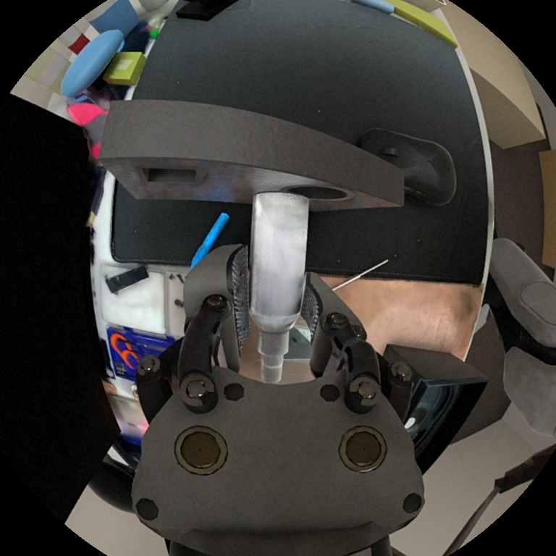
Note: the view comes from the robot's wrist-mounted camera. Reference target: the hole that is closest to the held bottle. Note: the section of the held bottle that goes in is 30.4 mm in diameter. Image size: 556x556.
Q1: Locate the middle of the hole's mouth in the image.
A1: [317, 193]
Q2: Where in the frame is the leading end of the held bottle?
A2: [281, 194]
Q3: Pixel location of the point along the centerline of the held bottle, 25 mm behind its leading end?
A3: [278, 238]
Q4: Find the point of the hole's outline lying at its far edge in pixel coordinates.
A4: [314, 198]
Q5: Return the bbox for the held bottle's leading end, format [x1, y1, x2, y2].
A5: [255, 188, 306, 198]
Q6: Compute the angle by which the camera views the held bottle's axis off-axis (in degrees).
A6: 79.1
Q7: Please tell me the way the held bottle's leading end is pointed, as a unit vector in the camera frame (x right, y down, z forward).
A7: [0.06, -0.98, -0.18]
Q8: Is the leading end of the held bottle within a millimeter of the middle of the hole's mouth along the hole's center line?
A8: Yes
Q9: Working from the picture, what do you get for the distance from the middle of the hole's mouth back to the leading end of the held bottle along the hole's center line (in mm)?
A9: 0.3
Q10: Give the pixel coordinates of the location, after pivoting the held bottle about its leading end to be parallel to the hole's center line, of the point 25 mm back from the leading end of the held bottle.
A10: [278, 238]
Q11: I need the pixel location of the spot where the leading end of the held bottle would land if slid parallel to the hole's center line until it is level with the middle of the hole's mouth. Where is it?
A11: [281, 193]
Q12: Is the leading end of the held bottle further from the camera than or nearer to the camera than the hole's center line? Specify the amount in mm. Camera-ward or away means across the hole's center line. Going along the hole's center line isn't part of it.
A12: Unclear from this view: somewhere between 1.0 mm nearer and 10.0 mm further. I'd look again from closer, or from another side.
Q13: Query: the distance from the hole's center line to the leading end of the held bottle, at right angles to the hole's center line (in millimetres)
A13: 20.2
